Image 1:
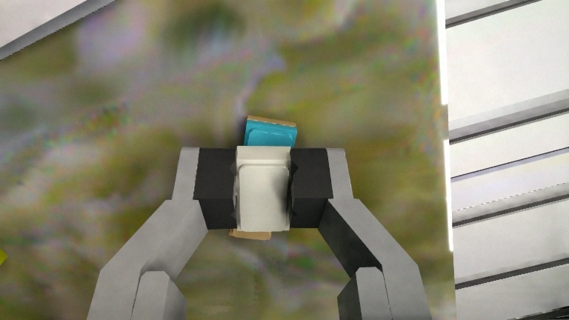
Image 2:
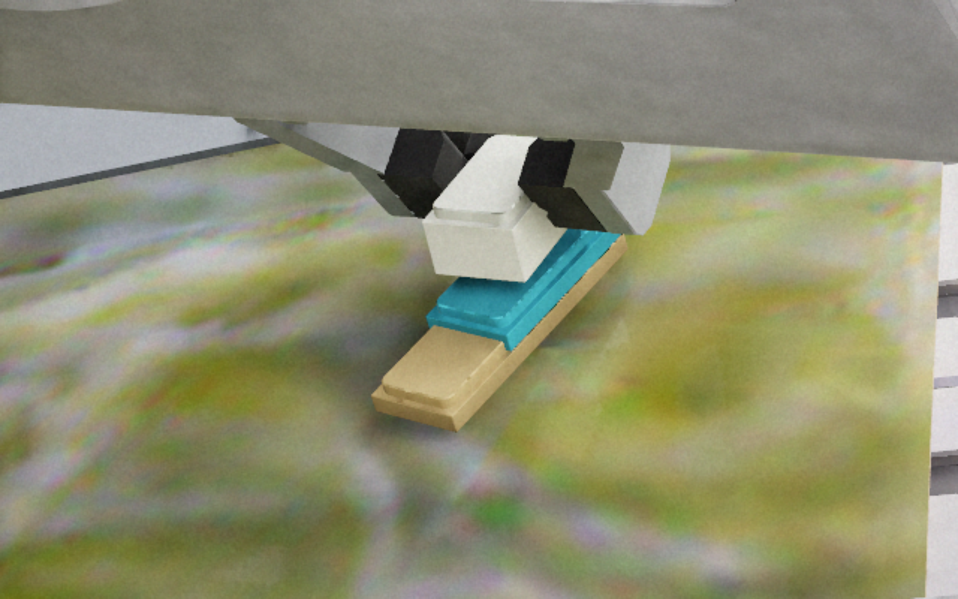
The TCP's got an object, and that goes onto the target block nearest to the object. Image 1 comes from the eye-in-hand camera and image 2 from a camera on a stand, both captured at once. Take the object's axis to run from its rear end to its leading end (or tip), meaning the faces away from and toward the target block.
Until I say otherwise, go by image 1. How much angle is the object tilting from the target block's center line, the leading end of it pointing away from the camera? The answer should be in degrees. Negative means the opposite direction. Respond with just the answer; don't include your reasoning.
3

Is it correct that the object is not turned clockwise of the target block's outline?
Yes

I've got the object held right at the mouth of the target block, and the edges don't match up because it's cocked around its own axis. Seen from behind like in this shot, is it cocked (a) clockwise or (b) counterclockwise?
b
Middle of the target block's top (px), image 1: (263, 174)
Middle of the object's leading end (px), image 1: (263, 180)
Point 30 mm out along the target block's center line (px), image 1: (264, 238)
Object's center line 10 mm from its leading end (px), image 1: (263, 198)
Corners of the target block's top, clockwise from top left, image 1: (248, 129), (294, 136), (276, 213), (236, 208)
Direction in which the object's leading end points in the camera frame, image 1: [-0.06, -0.43, 0.90]
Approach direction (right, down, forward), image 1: [-0.06, -0.48, 0.87]
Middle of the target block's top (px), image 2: (520, 255)
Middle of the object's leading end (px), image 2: (514, 236)
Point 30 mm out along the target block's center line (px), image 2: (475, 94)
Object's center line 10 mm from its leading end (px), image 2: (500, 181)
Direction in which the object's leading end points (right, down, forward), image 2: [0.21, 0.83, 0.52]
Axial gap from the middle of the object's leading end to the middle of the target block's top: 3.8 mm
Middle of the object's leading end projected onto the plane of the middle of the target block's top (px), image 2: (520, 255)
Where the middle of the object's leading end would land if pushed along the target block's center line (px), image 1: (263, 174)
